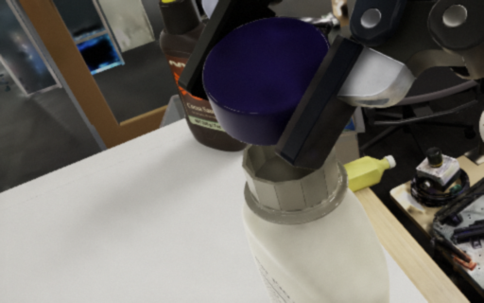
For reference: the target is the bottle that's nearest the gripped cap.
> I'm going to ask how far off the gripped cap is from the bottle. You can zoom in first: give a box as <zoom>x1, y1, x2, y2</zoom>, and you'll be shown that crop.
<zoom>170, 0, 420, 250</zoom>
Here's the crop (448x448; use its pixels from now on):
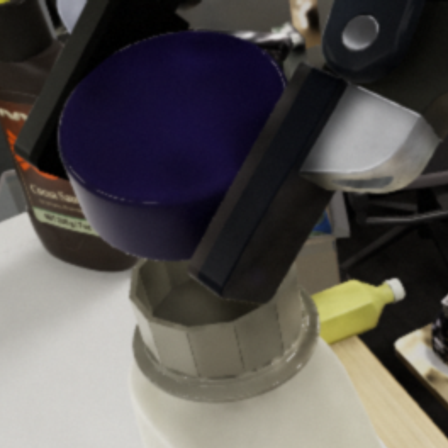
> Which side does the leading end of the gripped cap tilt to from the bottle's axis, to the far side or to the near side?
Far side
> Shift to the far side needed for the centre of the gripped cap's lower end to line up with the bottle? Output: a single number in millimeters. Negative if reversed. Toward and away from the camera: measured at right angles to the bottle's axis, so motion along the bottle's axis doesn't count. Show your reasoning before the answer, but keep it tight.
Leading end at (185, 172), bottle at (210, 271)
Gap along the axis ≈ 24.4 mm
Pushed straight on, it lands at (209, 270)
Its miss has a component of 1.2 px to the far side
Scale that way ≈ 3.04 px/mm
Offset = 1.2 / 3.04 = 0.4 mm
So: -0.4
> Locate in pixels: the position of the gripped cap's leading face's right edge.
(293, 143)
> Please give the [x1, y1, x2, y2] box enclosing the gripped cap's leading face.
[80, 93, 296, 263]
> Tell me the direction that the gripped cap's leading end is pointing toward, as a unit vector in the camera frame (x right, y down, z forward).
[0.24, 0.52, 0.82]
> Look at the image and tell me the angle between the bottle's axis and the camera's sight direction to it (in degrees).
51
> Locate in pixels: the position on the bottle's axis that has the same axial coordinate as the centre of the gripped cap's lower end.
(186, 173)
